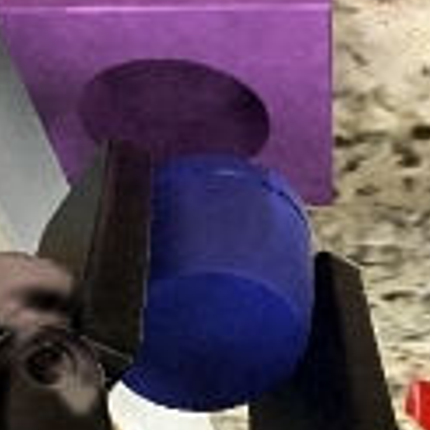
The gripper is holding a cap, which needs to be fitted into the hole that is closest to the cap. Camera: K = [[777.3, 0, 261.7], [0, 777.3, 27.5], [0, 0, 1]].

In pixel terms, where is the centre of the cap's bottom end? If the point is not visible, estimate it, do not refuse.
(206,234)
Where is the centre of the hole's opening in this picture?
(174,122)
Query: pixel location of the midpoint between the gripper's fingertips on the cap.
(203,249)
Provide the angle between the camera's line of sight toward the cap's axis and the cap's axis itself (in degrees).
40
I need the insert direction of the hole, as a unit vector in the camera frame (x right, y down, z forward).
[0.06, -0.72, 0.70]
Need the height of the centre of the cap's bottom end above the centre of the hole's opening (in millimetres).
20
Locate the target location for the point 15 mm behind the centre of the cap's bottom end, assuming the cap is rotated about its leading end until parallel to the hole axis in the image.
(195,330)
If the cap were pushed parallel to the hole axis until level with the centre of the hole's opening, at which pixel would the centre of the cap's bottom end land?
(219,131)
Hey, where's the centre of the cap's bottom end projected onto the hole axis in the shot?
(156,224)
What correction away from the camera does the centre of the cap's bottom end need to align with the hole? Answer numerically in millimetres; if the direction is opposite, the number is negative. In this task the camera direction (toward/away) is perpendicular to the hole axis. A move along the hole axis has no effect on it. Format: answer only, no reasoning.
-1
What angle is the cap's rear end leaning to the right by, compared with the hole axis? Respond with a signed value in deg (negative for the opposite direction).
3
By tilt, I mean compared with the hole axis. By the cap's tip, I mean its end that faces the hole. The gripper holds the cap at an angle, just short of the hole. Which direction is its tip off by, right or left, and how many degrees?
Left, 3 degrees
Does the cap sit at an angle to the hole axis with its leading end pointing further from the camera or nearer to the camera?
Further
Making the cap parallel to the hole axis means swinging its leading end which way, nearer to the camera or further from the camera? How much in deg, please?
21° nearer
